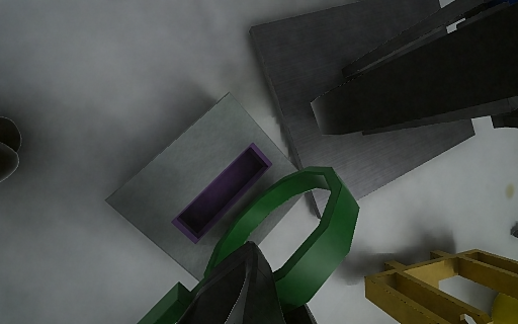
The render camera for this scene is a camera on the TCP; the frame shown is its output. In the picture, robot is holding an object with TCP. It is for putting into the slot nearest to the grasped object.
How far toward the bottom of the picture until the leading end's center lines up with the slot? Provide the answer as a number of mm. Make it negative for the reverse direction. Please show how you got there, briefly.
Leading end at x=253, y=213, slot at x=225, y=191
Gap along the axis ≈ 3.3 mm
Pushed straight in, it lands at x=251, y=212
Its miss has a component of 22.7 px toward the bottom of the picture
Scale that way ≈ 1.65 px/mm
Offset = 22.7 / 1.65 = 13.8 mm
=> -13.8
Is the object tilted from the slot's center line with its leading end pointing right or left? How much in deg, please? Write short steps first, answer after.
Leading end at x=253, y=213
50 mm back along its center line: x=287, y=239
If it were straight, that would be at x=288, y=240
The difference has a component of 1.2 px left
At about 2.32 px/mm, that's 1.2 / 2.32 = 0.5 mm
Its tail end leans asin(0.5 / 50) = 1° that way, so its leading end points right
=> 1 degree right
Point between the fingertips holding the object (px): x=249, y=280
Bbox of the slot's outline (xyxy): [176, 146, 268, 239]
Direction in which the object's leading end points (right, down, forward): [-0.29, 0.01, 0.96]
